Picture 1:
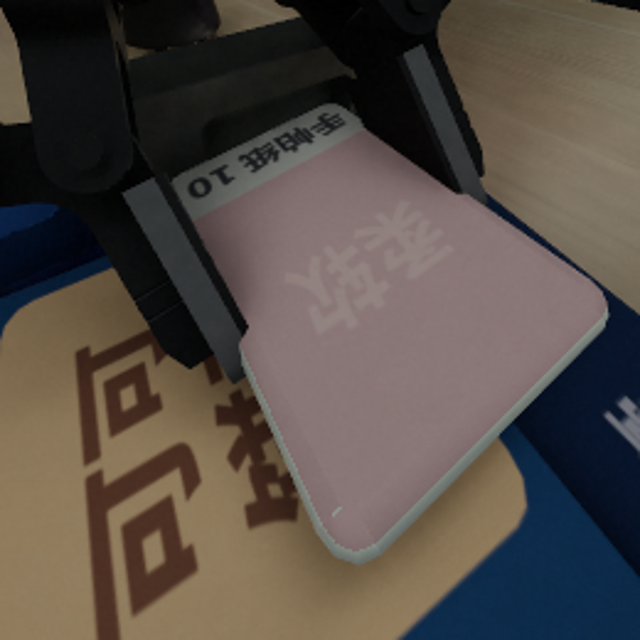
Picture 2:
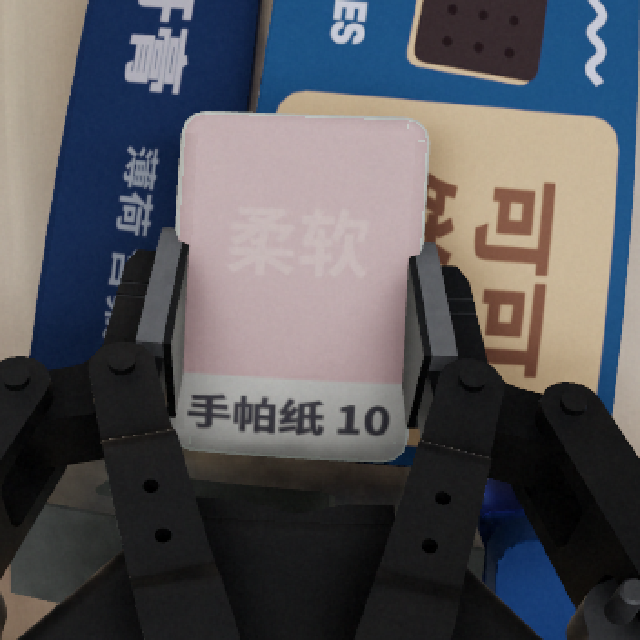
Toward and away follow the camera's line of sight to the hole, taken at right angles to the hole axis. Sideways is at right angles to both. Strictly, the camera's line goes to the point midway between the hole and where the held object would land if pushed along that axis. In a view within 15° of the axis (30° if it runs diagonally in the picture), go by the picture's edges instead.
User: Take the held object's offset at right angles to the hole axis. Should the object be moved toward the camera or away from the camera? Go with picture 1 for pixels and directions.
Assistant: away from the camera
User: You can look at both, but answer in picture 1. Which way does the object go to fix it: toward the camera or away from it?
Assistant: Away from the camera, 10 mm.
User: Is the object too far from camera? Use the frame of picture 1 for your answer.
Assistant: No
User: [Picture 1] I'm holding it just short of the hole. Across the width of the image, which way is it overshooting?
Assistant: To the left.
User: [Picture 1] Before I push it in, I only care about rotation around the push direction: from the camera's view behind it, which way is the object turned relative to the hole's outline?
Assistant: Counterclockwise
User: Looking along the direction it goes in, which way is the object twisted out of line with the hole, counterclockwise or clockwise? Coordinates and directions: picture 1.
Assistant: It's twisted 7° counterclockwise out of line.
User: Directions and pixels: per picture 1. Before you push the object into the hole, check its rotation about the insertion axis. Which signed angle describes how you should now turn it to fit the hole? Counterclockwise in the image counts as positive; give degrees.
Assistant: -7°
